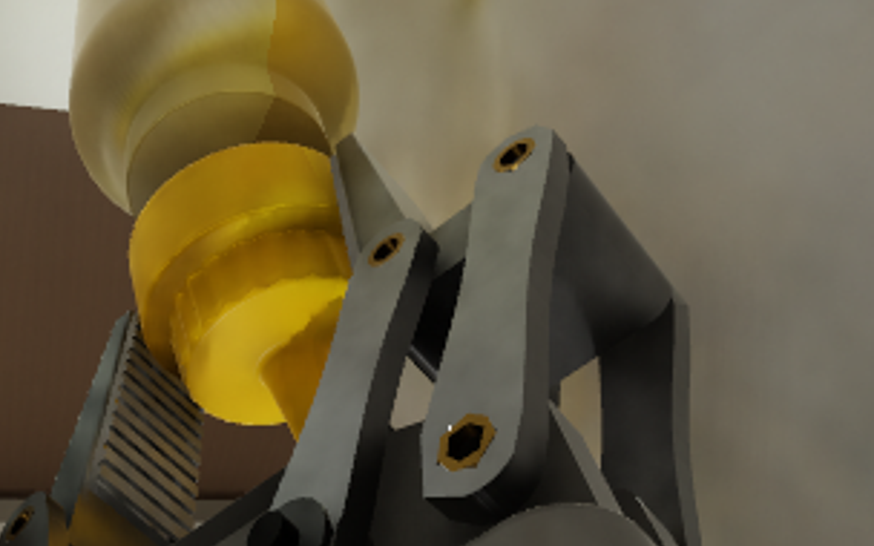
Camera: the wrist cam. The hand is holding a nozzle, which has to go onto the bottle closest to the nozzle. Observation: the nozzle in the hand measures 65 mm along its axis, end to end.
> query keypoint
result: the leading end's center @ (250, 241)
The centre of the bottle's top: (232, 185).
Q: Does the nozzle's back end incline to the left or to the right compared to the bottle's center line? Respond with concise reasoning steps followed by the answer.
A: Leading end at (250, 241)
30 mm back along its center line: (287, 341)
If it were straight, that would be at (269, 336)
The difference has a component of 15.8 px to the right
At about 5.17 px/mm, that's 15.8 / 5.17 = 3.1 mm
Its back end leans asin(3.1 / 30) = 6° that way, so its leading end points to the left
Answer: right
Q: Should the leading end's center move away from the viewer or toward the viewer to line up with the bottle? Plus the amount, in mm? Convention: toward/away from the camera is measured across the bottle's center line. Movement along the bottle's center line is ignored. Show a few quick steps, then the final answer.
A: Leading end at (250, 241), bottle at (232, 185)
Gap along the axis ≈ 17.6 mm
Pushed straight on, it lands at (240, 197)
Its miss has a component of 13.1 px away from the viewer
Scale that way ≈ 3.48 px/mm
Offset = 13.1 / 3.48 = 3.8 mm
Answer: toward, 3.8 mm
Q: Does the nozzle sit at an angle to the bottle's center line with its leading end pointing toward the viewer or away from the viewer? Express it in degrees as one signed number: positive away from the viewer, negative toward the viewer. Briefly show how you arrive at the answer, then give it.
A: If it were straight, the nozzle would be seen about 38° from end-on
It's seen about 44° from end-on
Its back end leans 44 - 38 = 6° away from the viewer, so its leading end points toward the viewer
Answer: -6
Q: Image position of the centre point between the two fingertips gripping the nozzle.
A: (264, 267)
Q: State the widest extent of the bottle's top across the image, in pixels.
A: 211 px
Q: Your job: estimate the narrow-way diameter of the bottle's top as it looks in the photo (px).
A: 175 px
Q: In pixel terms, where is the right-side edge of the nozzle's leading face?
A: (365, 209)
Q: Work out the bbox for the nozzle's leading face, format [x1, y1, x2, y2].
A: [128, 141, 364, 327]
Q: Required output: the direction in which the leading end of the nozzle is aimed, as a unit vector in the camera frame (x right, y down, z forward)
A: [-0.25, -0.62, 0.74]
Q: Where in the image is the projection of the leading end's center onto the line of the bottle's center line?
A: (241, 229)
